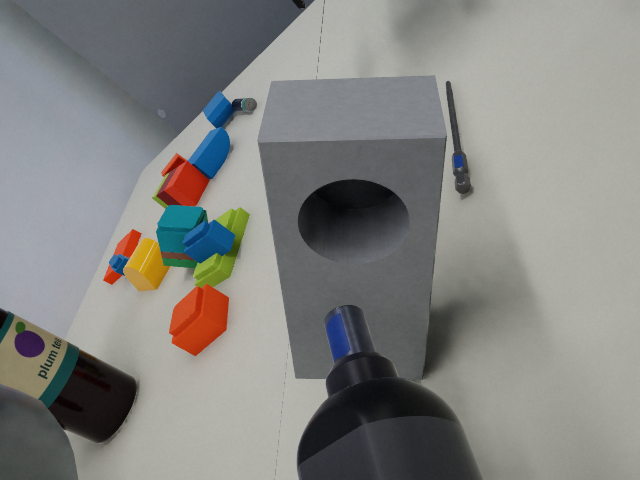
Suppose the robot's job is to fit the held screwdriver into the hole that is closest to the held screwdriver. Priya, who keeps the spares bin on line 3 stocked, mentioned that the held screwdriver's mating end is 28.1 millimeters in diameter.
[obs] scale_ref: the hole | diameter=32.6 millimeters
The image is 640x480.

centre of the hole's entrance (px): x=353, y=224
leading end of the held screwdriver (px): x=343, y=317
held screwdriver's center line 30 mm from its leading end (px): x=375, y=430
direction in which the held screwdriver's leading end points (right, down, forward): [-0.20, -0.71, 0.67]
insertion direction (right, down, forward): [0.05, -0.68, 0.74]
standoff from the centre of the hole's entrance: 35 mm
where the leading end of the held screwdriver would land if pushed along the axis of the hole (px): x=346, y=224
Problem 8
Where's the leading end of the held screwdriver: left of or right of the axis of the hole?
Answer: left
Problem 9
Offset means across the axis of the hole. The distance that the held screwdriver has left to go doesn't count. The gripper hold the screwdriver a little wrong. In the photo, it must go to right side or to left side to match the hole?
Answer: Right side
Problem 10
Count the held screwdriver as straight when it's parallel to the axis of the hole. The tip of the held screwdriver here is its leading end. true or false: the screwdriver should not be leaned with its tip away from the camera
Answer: false
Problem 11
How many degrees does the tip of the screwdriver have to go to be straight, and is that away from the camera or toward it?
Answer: 4.2°, away from the camera
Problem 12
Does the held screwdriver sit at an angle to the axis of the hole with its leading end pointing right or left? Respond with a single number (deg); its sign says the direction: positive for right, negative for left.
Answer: -14.5
